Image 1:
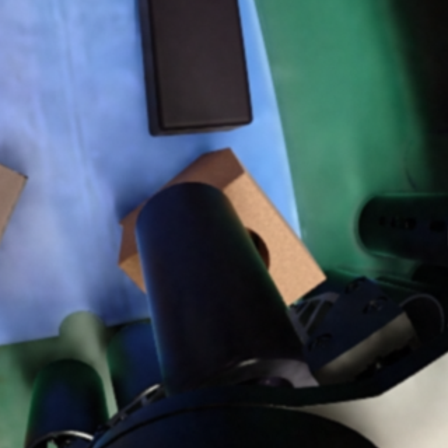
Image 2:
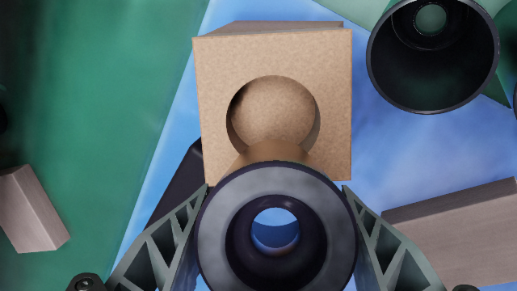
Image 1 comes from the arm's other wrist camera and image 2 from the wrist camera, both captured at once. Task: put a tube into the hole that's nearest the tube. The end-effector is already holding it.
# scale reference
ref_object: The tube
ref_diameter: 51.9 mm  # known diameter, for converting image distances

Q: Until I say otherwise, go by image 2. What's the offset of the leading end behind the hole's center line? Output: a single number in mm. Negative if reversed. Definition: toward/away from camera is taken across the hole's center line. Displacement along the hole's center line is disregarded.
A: 34.8
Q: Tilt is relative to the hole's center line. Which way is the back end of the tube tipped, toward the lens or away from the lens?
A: Toward the lens
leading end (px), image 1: [185, 225]
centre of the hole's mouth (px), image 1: [222, 266]
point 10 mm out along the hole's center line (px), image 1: [225, 275]
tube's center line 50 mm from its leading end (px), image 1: [208, 289]
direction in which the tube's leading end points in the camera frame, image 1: [-0.15, -0.35, 0.92]
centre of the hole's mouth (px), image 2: [273, 122]
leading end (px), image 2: [274, 184]
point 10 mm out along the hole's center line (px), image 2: [273, 127]
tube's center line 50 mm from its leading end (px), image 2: [274, 203]
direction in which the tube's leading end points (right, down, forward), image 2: [0.03, -0.08, 1.00]
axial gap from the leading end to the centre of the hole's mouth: 5.5 mm
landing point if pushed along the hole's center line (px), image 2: [274, 181]
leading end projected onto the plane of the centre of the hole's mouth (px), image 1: [185, 221]
